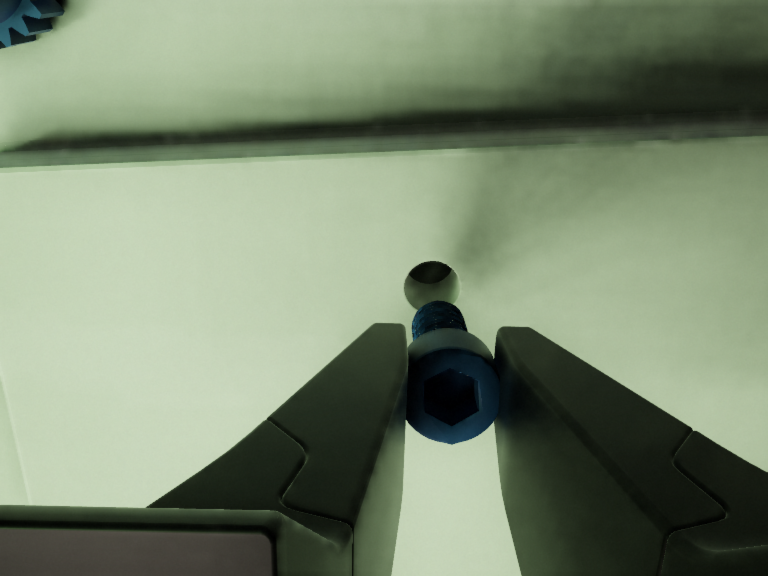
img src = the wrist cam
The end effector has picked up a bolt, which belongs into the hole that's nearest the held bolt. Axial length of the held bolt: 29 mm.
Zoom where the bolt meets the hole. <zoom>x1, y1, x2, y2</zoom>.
<zoom>280, 210, 540, 470</zoom>
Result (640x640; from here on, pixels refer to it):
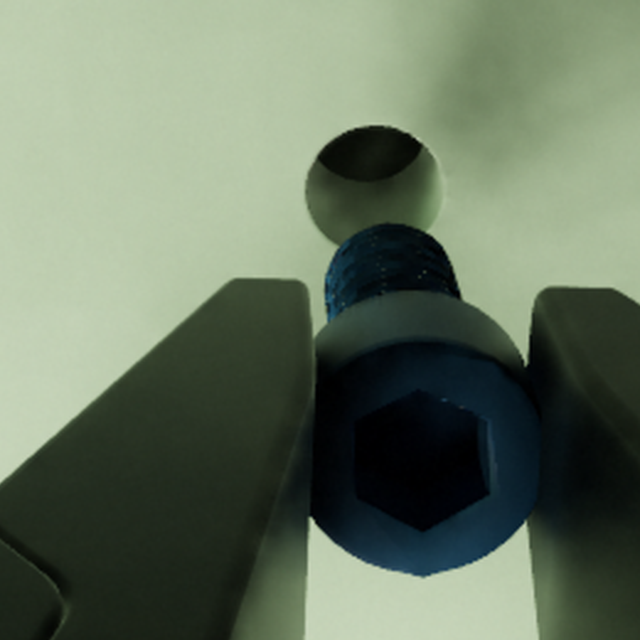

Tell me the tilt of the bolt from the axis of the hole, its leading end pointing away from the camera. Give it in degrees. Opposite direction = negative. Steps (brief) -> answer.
Leading end at (389, 282)
20 mm back along its center line: (408, 399)
If it were straight, that would be at (407, 429)
The difference has a component of 28.2 px toward the camera
At about 16.84 px/mm, that's 28.2 / 16.84 = 1.7 mm
Its tail end leans asin(1.7 / 20) = 5° that way, so its leading end points away from the camera
So: 5

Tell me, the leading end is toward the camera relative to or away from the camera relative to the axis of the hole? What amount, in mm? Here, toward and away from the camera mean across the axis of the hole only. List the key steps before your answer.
Leading end at (389, 282), hole at (374, 191)
Gap along the axis ≈ 10.0 mm
Pushed straight in, it lands at (382, 224)
Its miss has a component of 33.8 px away from the camera
Scale that way ≈ 13.97 px/mm
Offset = 33.8 / 13.97 = 2.4 mm
So: away, 2.4 mm

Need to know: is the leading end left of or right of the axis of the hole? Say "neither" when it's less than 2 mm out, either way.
neither

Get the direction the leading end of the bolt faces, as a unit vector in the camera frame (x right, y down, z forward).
[0.01, -0.27, 0.96]

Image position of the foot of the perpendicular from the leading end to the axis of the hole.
(381, 247)
